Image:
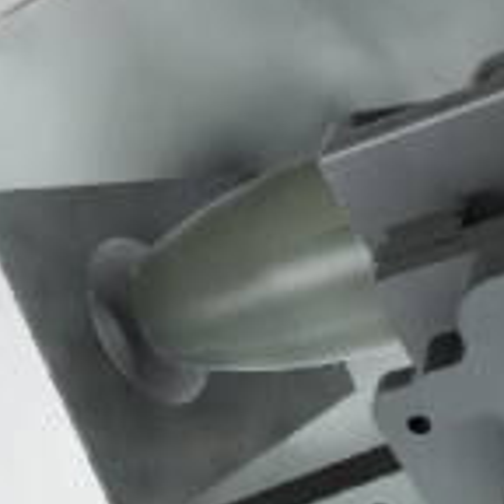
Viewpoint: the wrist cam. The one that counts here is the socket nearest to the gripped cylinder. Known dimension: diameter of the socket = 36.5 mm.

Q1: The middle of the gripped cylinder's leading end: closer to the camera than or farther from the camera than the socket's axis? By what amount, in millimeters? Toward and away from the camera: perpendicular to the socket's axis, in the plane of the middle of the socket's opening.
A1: Closer, 0.2 mm
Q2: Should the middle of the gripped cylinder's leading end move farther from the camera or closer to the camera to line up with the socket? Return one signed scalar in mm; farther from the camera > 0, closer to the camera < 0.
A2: 0.2
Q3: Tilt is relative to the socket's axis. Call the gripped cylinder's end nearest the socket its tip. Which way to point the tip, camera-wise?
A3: Toward the camera.
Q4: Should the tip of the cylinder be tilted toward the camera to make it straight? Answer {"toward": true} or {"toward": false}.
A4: {"toward": true}
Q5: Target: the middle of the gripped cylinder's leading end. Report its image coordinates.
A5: (169, 309)
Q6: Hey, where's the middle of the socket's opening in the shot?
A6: (152, 319)
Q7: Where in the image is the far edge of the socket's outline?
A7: (194, 300)
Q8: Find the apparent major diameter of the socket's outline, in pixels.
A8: 180 px
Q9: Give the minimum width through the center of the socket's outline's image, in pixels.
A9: 101 px
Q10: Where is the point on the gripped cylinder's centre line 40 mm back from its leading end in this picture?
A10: (341, 255)
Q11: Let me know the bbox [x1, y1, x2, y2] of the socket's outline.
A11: [86, 237, 209, 404]
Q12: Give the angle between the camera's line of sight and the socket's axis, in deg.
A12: 57°
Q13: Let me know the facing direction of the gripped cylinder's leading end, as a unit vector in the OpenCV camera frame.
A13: [-0.91, 0.26, 0.33]
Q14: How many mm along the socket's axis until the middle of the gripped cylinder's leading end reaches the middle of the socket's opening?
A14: 4.8 mm
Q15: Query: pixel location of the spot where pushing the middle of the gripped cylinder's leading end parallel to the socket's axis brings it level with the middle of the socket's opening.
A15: (150, 318)
